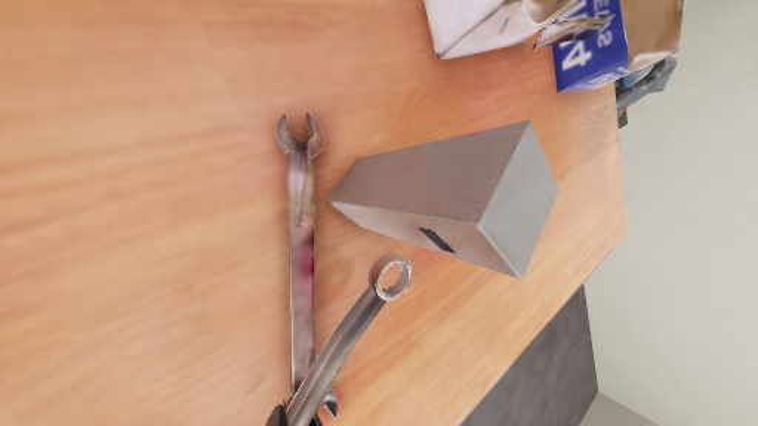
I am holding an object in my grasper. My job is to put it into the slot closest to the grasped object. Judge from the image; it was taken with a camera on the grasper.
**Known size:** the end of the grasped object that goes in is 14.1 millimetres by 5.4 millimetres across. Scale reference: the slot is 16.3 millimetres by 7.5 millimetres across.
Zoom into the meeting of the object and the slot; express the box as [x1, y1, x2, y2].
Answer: [220, 96, 550, 426]
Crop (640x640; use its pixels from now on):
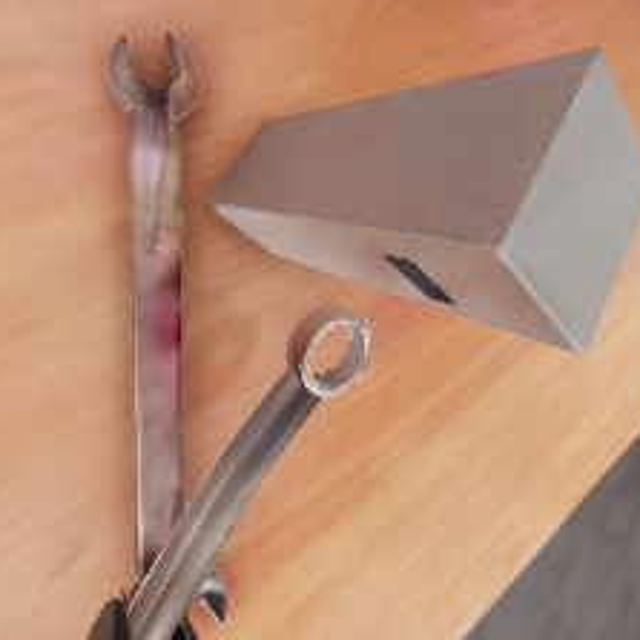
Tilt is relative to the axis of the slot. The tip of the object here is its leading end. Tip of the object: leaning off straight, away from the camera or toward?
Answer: Toward
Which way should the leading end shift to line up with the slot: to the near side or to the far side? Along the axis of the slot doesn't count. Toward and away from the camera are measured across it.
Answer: far side
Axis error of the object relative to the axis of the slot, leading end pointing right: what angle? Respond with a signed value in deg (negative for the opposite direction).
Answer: 0.6
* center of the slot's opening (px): (420, 280)
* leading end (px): (354, 311)
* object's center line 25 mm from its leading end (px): (271, 454)
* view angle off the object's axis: 88.7 degrees
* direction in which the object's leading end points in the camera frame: [0.52, -0.84, 0.13]
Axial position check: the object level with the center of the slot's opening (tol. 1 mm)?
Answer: no
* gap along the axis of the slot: 11.5 mm
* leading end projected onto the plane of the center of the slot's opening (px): (388, 250)
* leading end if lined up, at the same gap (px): (389, 338)
